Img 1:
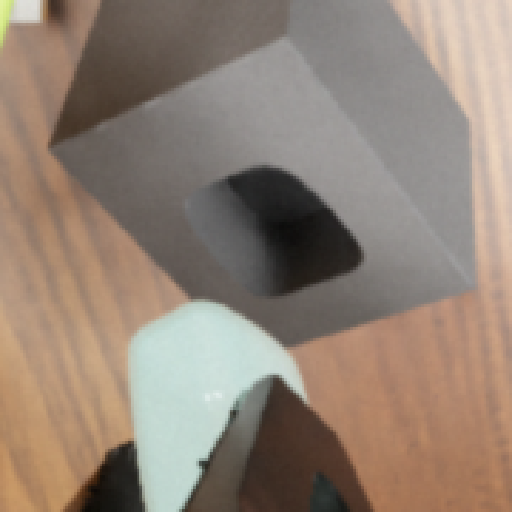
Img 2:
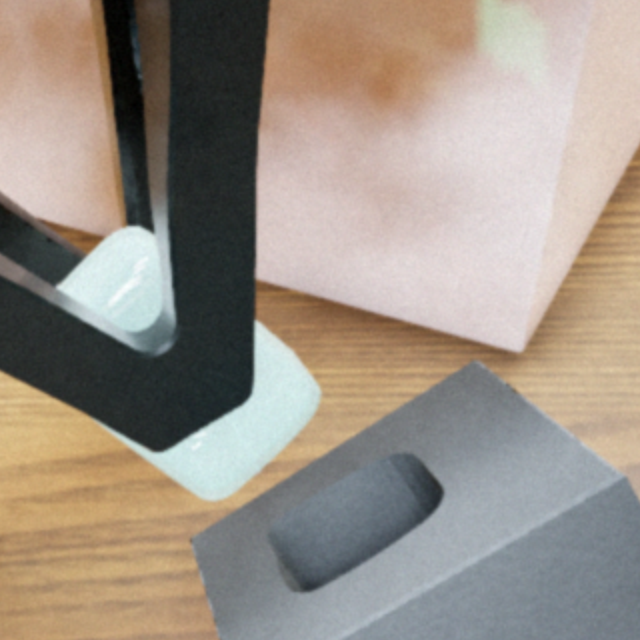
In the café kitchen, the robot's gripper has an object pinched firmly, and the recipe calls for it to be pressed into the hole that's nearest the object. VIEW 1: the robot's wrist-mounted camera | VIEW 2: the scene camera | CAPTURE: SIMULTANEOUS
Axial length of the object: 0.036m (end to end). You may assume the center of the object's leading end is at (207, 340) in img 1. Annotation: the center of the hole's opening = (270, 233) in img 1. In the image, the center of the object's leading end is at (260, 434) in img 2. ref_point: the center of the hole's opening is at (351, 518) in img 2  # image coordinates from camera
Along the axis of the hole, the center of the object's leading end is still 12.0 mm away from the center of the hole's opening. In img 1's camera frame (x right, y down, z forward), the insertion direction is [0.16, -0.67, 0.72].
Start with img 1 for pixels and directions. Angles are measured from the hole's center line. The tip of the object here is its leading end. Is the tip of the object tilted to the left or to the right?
The tip is tilted to the left.
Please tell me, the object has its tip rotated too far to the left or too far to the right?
Too far to the left.
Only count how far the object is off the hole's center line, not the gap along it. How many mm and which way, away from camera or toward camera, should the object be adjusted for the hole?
10.5 mm toward the camera.
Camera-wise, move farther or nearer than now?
Nearer
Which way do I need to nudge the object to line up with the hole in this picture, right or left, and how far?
Right, 6.3 mm
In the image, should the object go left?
No
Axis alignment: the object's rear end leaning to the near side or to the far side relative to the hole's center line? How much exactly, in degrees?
2° to the far side
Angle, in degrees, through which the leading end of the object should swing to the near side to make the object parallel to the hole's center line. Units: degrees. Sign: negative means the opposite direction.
-2
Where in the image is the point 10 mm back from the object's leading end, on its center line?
(217, 401)
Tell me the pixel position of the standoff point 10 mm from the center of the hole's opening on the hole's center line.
(262, 287)
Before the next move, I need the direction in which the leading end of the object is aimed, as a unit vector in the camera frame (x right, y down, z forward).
[-0.12, -0.71, 0.69]
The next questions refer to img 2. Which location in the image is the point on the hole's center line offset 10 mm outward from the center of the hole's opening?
(313, 464)
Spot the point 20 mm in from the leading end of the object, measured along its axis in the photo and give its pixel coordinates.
(165, 357)
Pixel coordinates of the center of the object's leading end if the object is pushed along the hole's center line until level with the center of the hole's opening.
(303, 494)
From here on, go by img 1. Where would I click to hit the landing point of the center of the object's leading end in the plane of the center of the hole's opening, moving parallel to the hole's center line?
(218, 276)
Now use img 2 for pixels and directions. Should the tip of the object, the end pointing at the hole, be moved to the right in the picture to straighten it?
No
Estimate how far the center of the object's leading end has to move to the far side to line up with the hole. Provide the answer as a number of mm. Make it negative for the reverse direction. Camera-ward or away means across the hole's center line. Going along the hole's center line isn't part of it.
-11.8
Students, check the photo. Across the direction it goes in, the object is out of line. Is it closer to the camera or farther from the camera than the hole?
Farther
